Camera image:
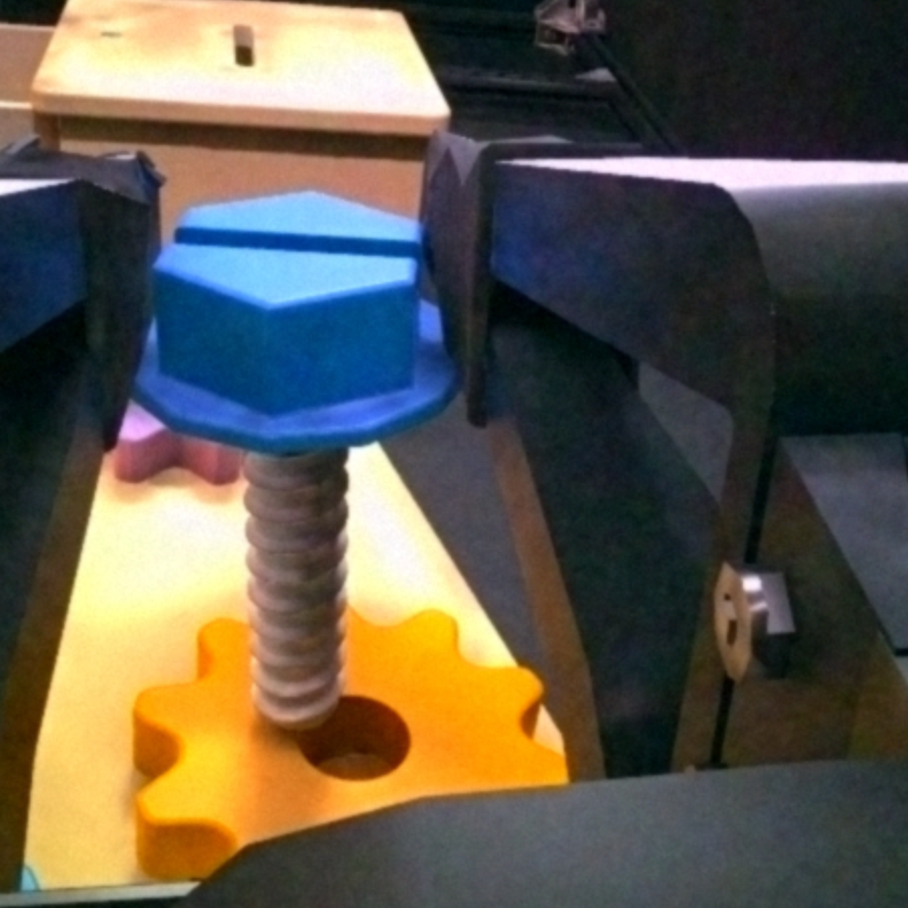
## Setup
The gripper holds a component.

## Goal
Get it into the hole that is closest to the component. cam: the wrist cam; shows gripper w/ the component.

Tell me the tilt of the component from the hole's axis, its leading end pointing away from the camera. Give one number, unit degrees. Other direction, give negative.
0
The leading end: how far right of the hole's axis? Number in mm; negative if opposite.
-7
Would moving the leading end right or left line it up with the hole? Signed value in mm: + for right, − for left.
7
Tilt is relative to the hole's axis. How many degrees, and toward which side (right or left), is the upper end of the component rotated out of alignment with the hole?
4° to the left
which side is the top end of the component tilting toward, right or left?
left
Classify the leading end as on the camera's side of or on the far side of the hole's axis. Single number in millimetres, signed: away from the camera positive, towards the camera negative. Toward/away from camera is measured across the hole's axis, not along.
2
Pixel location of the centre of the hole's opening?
[353, 736]
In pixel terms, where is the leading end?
[298, 697]
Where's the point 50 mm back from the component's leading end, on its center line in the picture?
[293, 326]
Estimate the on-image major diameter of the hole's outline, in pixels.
112 px
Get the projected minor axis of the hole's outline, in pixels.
83 px
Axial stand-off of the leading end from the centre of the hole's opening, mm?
3 mm
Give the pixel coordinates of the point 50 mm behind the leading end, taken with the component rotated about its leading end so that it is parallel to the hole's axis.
[329, 328]
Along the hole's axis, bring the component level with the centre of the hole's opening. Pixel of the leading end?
[296, 716]
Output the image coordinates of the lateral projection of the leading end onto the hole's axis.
[356, 716]
